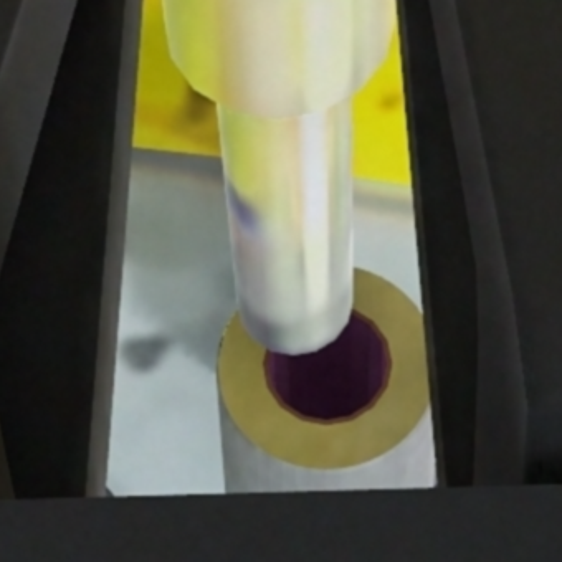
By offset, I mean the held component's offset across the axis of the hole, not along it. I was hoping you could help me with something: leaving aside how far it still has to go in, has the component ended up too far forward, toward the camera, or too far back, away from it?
forward

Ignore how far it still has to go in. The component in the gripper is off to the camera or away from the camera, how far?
To the camera, 6.2 mm.

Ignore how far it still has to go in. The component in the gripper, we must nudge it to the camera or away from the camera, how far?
Away from the camera, 6.2 mm.

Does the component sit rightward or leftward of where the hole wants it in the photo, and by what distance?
Leftward, 2.8 mm
